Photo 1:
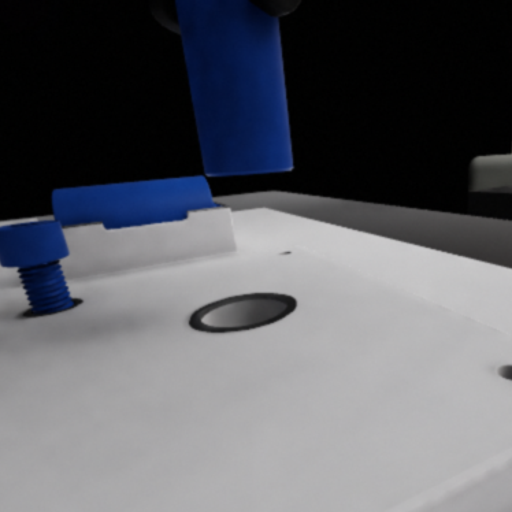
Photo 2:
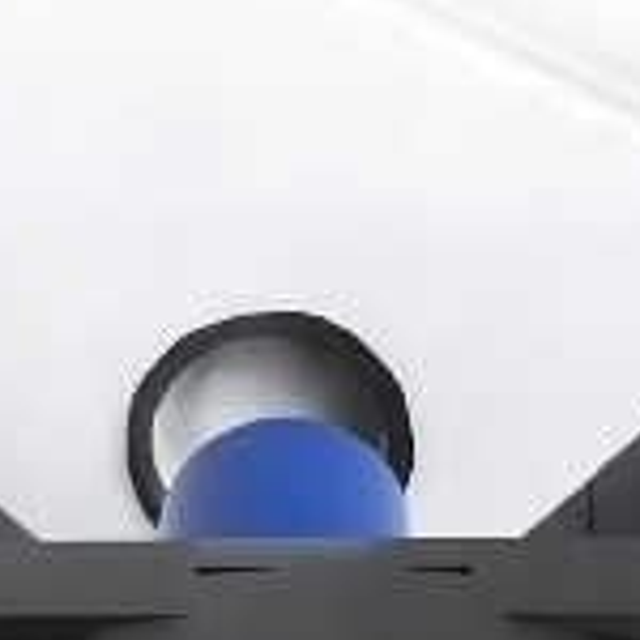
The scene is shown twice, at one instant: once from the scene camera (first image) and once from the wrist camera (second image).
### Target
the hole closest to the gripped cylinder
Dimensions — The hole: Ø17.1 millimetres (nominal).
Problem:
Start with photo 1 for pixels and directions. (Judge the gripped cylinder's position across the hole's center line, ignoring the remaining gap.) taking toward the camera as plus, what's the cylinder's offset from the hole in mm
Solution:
-2.0 mm
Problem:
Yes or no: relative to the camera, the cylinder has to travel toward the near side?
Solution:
Yes
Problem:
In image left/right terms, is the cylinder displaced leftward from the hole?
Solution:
No
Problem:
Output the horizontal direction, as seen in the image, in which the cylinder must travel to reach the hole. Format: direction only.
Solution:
left
